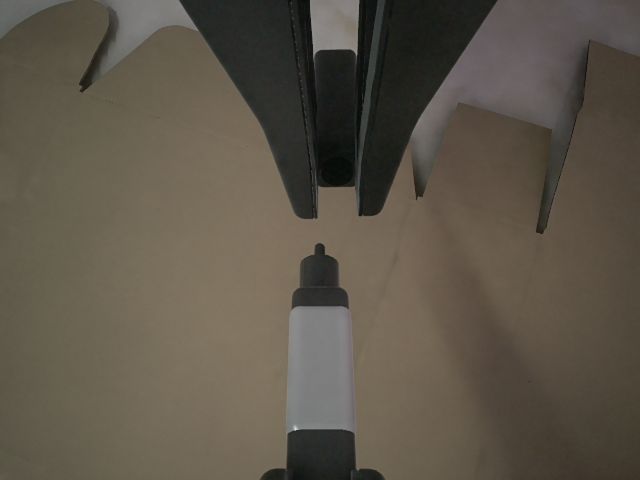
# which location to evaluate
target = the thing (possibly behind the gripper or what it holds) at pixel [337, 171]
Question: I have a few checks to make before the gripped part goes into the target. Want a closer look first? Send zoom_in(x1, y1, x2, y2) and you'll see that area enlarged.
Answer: zoom_in(200, 110, 490, 400)
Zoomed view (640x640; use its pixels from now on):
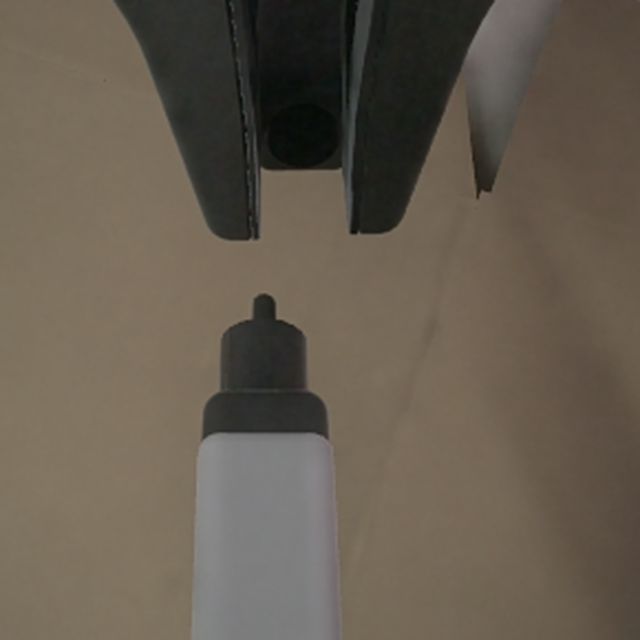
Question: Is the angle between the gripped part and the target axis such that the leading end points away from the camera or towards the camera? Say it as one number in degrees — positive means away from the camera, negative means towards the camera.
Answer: 7
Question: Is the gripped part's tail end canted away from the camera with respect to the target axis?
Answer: No
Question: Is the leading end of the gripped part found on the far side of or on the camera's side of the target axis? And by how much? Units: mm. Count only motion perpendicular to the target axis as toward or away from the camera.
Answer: 3.5 mm to the far side
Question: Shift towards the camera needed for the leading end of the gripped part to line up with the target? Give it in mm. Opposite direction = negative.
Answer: 3.5
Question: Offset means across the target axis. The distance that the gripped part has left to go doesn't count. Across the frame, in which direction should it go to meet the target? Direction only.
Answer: right
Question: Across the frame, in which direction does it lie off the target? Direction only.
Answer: left
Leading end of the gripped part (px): (263,296)
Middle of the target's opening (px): (303,135)
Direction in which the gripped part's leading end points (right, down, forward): [-0.01, -0.77, 0.64]
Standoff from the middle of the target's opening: 20.2 mm
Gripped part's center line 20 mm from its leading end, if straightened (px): (263,459)
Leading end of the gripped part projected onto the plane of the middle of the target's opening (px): (263,154)
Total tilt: 7°
